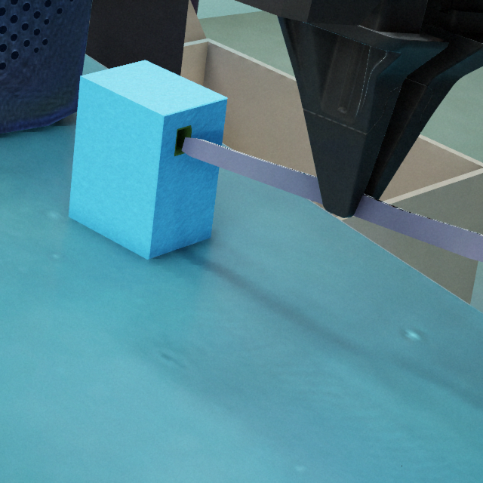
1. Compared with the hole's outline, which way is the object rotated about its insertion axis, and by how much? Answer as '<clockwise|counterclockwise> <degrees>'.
clockwise 19
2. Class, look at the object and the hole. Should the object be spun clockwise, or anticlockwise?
anticlockwise
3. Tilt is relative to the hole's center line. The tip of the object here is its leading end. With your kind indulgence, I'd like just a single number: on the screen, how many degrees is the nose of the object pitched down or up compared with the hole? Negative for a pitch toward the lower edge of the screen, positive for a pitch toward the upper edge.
-5°
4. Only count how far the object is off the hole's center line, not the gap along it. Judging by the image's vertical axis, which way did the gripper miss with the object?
Down
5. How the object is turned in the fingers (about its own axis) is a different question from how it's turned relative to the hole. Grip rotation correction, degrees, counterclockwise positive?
+8°
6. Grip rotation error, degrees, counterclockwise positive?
-8°
